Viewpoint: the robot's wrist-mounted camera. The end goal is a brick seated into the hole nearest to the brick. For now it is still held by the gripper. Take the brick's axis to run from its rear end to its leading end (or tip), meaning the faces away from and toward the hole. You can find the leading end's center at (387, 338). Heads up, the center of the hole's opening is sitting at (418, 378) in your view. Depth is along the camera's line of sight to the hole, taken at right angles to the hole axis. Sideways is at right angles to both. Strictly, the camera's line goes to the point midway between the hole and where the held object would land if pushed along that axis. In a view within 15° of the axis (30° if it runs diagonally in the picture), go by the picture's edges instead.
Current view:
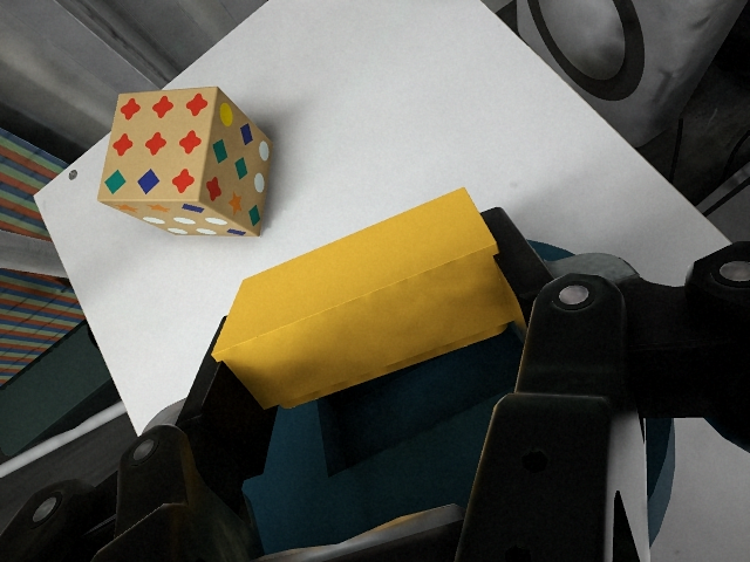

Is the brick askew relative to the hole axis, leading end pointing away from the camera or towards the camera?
towards
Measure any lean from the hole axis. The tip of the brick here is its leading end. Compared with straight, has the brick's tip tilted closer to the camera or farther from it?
Closer to the camera.
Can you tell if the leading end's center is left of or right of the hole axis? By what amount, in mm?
left, 1 mm
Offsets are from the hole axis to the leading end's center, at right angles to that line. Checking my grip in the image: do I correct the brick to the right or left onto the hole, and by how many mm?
Right, 1 mm
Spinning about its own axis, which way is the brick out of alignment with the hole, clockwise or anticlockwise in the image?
It's out clockwise.
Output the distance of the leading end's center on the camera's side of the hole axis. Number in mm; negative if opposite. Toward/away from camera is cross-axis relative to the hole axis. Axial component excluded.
2
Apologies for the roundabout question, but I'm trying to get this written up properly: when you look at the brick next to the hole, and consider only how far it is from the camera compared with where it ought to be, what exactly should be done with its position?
Move it farther from the camera
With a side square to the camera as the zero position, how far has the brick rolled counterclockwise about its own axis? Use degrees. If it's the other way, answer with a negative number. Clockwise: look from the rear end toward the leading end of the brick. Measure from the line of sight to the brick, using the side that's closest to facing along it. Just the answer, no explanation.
-15
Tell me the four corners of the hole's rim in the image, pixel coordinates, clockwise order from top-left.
(314, 386), (496, 293), (551, 368), (328, 477)
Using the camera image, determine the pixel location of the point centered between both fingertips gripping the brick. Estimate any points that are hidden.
(368, 281)
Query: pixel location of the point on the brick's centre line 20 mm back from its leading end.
(353, 277)
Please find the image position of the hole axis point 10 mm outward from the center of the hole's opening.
(405, 358)
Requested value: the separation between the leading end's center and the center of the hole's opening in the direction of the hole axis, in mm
22 mm
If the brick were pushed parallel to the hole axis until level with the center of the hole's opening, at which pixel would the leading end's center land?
(418, 385)
